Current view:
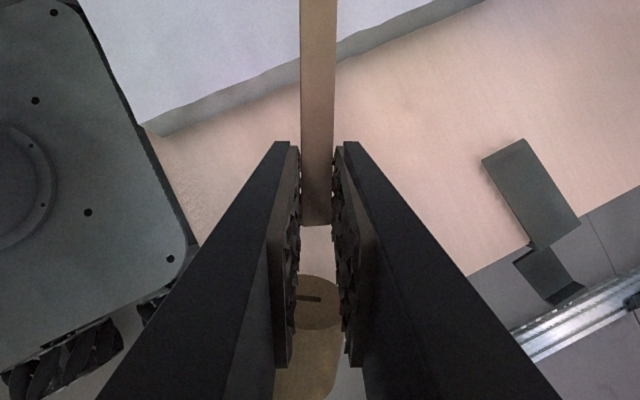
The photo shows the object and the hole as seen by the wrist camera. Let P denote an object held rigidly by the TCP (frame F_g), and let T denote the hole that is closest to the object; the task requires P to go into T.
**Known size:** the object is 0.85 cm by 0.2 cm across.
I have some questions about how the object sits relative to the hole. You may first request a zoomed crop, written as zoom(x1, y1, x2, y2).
zoom(180, 120, 410, 350)
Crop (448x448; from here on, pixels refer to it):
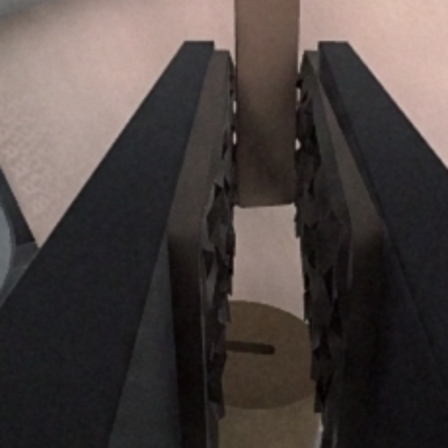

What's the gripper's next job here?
Swing the object's back end 7° right and 2° away from the camera, pivoting on its leading end. Turn it 8° clockwise, as seen from its back end. Then slide it straight in.

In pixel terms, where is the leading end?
x=265, y=206

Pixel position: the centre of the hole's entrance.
x=246, y=347

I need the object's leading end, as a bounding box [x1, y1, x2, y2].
[236, 201, 293, 210]

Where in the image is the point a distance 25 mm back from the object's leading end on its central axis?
x=267, y=32

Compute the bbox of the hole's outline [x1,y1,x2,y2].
[217, 340, 275, 355]

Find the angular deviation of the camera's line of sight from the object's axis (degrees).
65°

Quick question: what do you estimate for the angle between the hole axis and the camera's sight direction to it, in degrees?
53°

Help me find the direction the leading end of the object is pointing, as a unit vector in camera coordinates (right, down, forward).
[-0.01, 0.94, 0.35]

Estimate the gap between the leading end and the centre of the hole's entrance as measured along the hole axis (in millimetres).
24 mm

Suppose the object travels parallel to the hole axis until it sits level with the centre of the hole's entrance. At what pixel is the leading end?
x=245, y=345

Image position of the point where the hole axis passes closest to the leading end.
x=267, y=207
